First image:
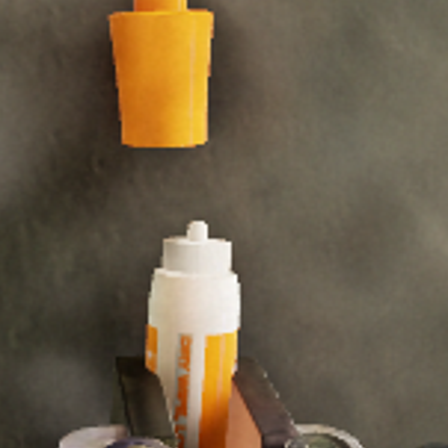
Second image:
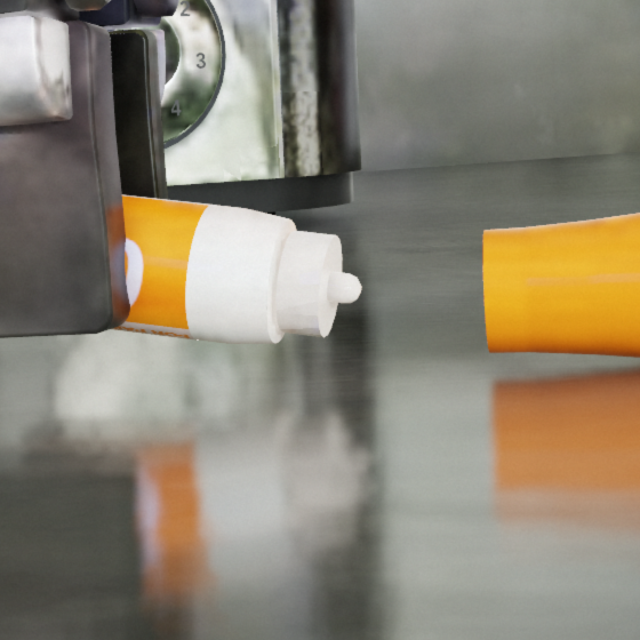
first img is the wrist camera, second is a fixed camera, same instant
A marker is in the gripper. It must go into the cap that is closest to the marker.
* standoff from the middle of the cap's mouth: 15.1 mm
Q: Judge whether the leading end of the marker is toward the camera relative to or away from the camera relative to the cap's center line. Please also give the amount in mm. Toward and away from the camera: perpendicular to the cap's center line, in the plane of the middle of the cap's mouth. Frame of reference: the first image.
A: toward, 0.4 mm
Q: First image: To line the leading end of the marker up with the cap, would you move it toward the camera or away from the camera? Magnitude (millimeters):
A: away, 0.4 mm
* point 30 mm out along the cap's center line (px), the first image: (166, 295)
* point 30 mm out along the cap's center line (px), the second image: (251, 300)
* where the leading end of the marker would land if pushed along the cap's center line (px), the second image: (484, 285)
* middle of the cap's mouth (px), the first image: (164, 141)
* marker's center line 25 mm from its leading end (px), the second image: (167, 267)
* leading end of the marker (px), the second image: (361, 290)
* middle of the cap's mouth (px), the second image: (487, 291)
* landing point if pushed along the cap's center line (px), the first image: (197, 141)
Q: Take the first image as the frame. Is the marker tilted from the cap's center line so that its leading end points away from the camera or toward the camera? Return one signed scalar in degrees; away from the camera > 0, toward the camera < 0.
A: +9
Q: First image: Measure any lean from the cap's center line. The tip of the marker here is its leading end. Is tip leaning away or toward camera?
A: away
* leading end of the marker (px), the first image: (198, 220)
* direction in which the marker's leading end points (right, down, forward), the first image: [0.04, -0.99, -0.15]
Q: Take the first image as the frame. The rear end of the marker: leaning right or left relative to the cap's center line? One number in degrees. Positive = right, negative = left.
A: -3
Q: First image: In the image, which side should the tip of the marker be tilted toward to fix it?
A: Left
